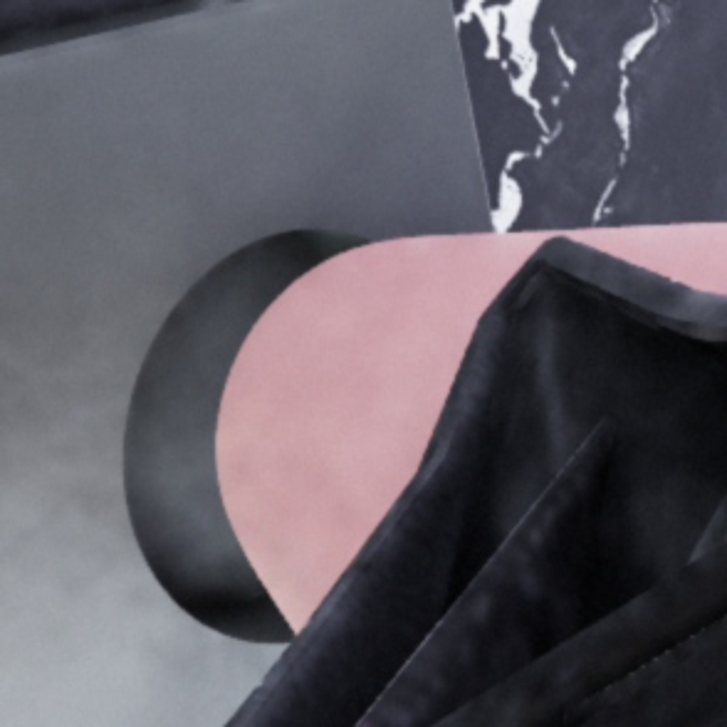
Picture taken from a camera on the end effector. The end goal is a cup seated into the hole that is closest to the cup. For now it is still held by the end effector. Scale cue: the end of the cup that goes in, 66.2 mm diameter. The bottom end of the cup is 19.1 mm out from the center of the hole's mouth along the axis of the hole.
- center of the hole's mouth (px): (307, 433)
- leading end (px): (398, 428)
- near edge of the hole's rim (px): (131, 395)
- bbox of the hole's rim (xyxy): [122, 229, 465, 643]
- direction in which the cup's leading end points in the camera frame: [-0.43, 0.01, 0.90]
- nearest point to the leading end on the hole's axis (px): (375, 449)
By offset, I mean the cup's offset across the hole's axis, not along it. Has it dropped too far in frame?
No
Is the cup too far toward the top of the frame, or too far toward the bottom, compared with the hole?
Too far toward the top
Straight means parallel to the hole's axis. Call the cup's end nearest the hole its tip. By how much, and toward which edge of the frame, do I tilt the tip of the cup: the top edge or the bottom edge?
6.3° toward the bottom edge
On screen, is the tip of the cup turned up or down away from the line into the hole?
up
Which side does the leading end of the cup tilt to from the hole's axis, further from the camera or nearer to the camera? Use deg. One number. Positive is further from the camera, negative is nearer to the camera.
+13.6
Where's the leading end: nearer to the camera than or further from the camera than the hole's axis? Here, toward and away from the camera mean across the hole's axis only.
further
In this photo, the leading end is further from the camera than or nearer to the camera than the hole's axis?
further
